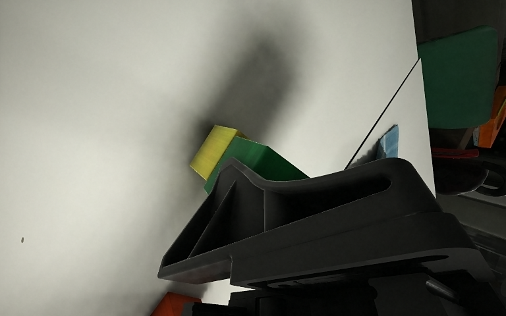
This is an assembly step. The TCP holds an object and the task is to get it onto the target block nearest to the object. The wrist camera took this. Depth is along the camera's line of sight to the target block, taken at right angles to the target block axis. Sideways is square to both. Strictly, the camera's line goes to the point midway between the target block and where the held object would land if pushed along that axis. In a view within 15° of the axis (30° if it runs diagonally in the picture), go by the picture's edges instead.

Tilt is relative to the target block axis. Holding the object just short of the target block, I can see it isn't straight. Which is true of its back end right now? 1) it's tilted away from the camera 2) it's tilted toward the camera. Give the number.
2
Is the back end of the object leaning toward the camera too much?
Yes
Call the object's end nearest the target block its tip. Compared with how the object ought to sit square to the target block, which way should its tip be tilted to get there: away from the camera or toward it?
Toward it
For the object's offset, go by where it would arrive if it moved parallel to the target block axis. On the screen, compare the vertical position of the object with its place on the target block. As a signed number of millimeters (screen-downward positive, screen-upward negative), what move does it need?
-5.8 mm
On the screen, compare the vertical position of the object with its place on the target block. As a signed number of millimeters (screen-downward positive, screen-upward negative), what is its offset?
+5.8 mm
